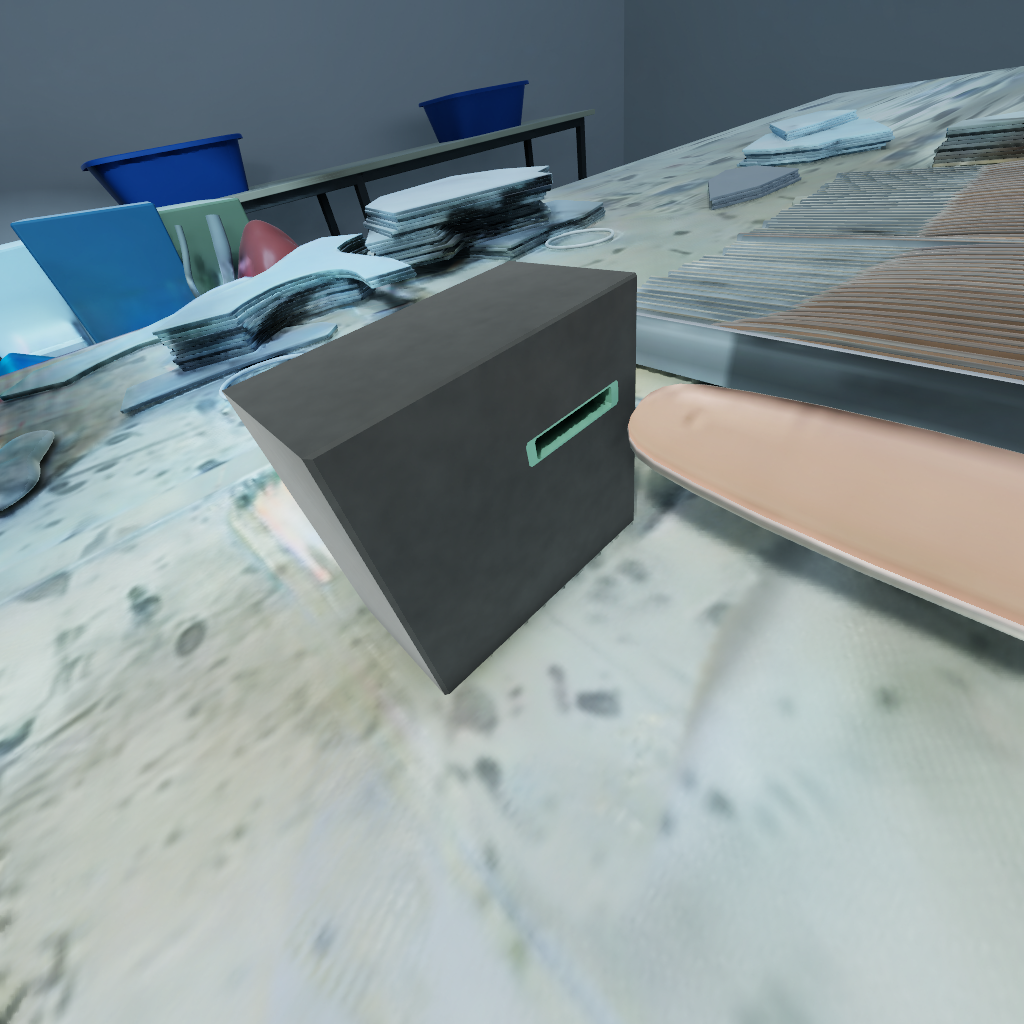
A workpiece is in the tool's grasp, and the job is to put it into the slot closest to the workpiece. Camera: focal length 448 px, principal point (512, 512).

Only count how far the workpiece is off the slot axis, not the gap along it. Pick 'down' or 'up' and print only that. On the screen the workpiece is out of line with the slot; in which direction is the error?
up
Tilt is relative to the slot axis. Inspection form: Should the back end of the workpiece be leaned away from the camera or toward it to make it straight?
The back end should be leaned 7° toward the camera.
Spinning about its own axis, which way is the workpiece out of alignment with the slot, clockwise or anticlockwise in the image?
It's out anticlockwise.
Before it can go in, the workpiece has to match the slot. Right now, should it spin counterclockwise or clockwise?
clockwise
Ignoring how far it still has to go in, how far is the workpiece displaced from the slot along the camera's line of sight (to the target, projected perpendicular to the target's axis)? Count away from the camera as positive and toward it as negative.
+5 mm
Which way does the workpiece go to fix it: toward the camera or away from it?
Toward the camera, 5 mm.
